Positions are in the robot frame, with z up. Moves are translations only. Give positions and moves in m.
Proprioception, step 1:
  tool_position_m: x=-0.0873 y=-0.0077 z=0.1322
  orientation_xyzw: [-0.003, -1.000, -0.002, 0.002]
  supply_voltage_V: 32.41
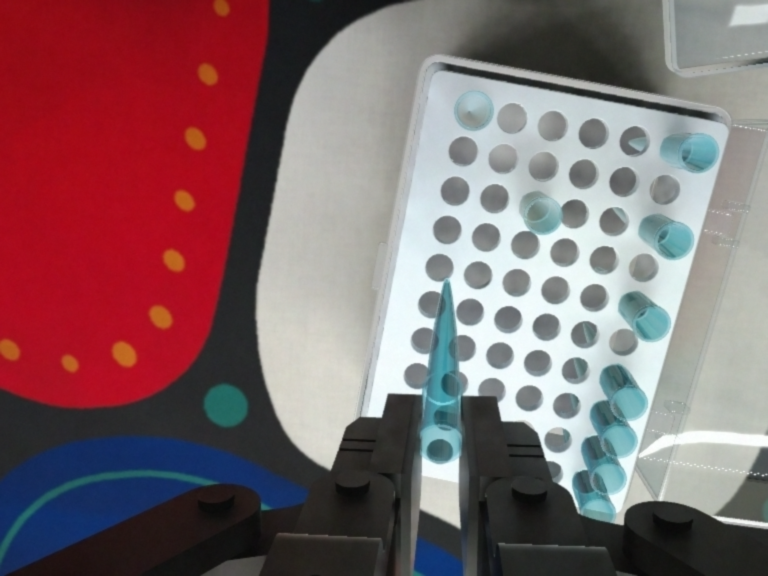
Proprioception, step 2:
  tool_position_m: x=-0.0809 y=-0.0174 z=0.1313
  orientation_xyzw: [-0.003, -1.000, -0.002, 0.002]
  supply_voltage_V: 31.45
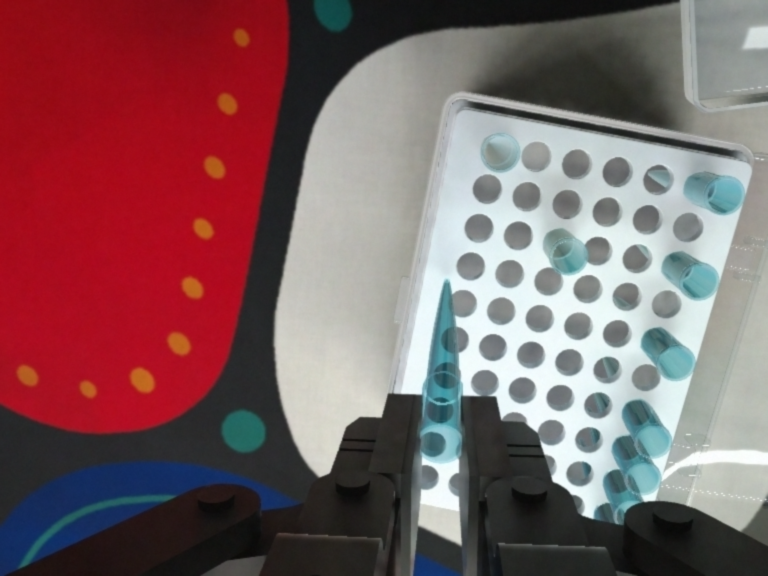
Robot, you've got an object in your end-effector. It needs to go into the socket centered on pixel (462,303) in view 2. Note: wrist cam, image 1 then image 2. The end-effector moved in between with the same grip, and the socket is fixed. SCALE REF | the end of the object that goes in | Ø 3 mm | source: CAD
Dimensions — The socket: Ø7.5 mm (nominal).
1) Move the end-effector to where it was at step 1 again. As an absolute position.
x=-0.0873 y=-0.0077 z=0.1322
